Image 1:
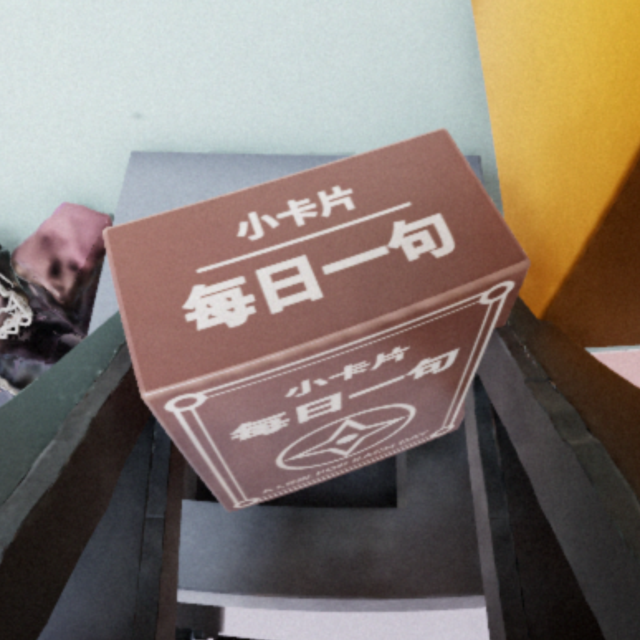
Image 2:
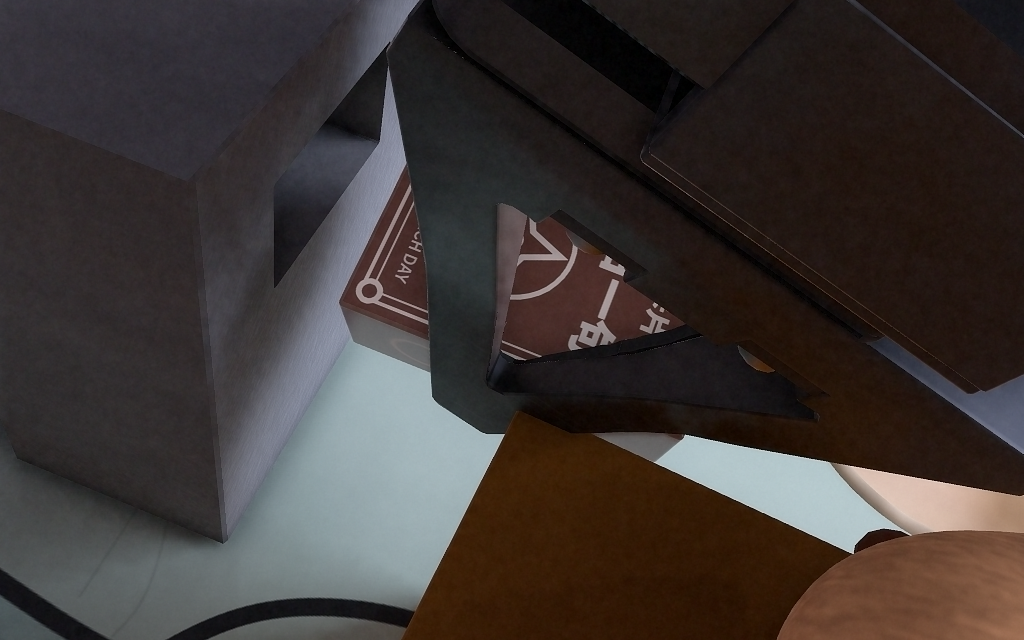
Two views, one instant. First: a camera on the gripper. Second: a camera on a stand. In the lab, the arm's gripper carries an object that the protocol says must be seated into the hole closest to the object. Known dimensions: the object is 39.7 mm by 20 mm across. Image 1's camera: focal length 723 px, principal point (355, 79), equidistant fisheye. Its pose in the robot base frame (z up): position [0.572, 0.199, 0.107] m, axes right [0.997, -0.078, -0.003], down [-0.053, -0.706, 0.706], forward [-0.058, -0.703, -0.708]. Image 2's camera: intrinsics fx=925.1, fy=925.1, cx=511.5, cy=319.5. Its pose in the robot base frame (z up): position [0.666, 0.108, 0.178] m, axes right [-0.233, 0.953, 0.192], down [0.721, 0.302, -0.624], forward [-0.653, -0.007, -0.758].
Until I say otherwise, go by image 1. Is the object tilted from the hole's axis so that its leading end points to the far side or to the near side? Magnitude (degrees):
0 deg
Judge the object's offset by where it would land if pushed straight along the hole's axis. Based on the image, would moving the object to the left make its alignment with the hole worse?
No
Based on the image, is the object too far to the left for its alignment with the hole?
No
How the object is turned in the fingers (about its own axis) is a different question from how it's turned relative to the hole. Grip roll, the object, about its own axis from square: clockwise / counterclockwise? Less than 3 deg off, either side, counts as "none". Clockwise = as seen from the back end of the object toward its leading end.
Counterclockwise
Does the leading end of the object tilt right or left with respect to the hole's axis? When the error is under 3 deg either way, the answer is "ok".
ok
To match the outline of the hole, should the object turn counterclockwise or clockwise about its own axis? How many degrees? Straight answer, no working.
22 deg clockwise
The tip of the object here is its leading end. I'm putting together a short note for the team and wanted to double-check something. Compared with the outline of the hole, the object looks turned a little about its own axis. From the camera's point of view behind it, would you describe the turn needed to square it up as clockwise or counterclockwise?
Clockwise
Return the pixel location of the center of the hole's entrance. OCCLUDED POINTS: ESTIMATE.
(285, 445)
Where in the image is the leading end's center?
(324, 420)
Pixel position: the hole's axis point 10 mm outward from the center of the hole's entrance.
(281, 429)
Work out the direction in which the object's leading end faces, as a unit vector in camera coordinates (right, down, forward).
[-0.01, 0.71, 0.71]
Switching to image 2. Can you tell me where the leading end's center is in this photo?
(395, 218)
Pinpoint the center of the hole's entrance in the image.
(334, 160)
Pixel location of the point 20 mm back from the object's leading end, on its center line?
(507, 262)
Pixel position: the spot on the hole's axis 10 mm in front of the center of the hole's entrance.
(388, 181)
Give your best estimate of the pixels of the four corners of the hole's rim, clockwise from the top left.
(391, 39), (379, 142), (273, 289), (273, 185)
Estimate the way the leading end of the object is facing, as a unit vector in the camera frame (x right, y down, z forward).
[-0.93, -0.37, 0.07]
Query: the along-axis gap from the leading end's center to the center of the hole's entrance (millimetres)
14.5
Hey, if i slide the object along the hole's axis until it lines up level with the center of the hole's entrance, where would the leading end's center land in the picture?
(314, 187)
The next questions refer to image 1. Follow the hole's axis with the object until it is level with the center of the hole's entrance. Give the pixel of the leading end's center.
(326, 444)
